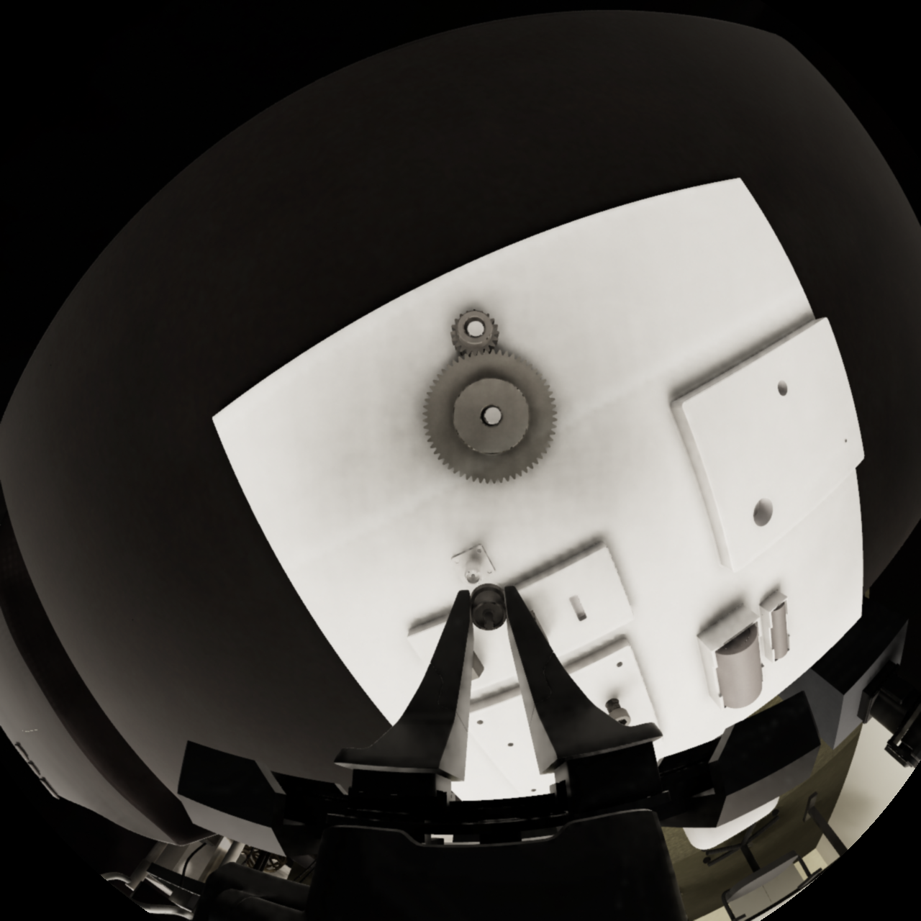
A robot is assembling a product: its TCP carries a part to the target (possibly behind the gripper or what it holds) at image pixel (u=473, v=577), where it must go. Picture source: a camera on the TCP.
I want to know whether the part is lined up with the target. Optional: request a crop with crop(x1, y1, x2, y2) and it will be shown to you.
crop(430, 550, 530, 650)
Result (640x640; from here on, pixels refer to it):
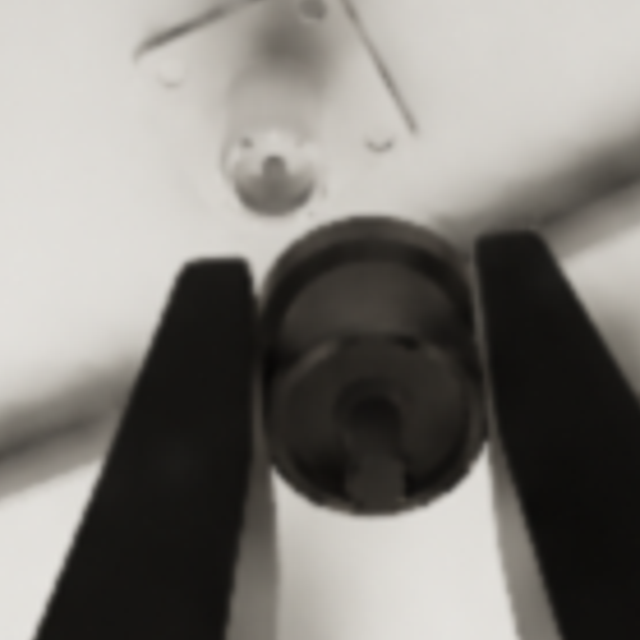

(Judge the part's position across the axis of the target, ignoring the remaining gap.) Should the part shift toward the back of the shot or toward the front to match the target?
Toward the back

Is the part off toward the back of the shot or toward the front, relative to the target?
Toward the front
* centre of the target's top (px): (274, 178)
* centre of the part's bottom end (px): (369, 313)
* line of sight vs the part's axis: 27°
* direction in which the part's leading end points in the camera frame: [0.04, -0.10, 0.99]
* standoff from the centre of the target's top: 25 mm
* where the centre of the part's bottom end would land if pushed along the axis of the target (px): (359, 168)
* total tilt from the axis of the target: 0°
